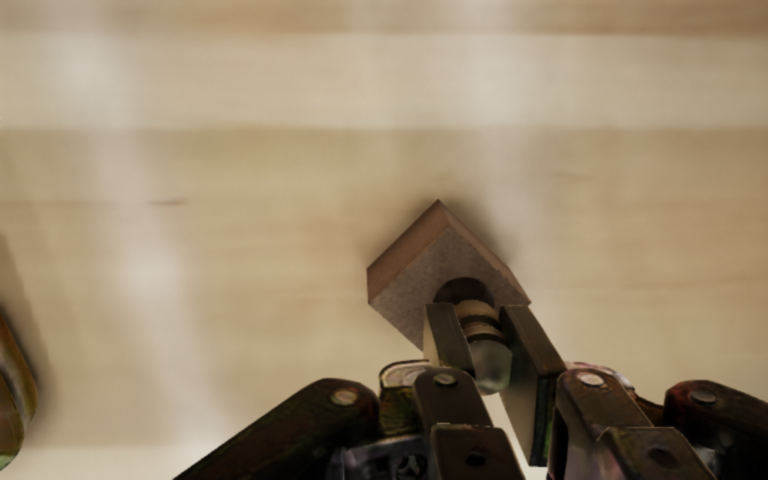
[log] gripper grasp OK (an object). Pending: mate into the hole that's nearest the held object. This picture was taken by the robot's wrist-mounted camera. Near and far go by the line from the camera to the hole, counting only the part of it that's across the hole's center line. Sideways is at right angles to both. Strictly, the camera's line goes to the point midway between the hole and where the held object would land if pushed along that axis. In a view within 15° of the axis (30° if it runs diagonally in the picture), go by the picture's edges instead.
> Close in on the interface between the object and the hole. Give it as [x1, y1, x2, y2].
[410, 270, 540, 400]
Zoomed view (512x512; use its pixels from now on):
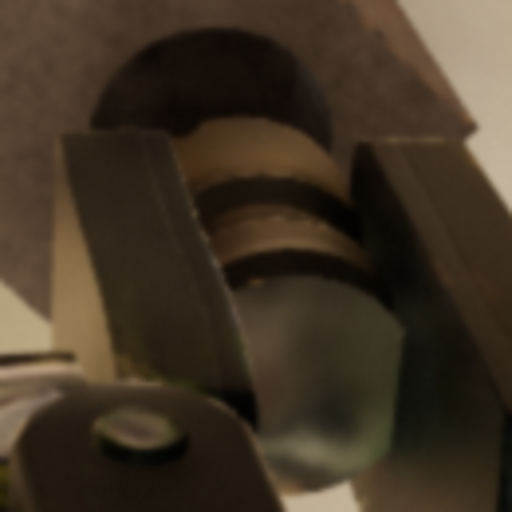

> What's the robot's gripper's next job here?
Move the object 2 mm toward the viewer. Then slide it straight in.
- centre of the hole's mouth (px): (210, 142)
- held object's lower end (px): (231, 216)
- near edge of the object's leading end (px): (193, 116)
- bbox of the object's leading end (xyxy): [115, 109, 348, 320]
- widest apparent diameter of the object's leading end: 235 px
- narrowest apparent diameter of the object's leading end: 209 px
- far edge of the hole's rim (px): (250, 247)
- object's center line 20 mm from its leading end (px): (283, 367)
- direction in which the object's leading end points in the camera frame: [-0.03, -0.32, 0.95]
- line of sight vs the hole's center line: 24 deg
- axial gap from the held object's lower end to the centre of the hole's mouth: 8 mm
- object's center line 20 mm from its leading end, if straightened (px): (285, 357)
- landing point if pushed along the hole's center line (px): (214, 170)
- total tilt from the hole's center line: 2 deg
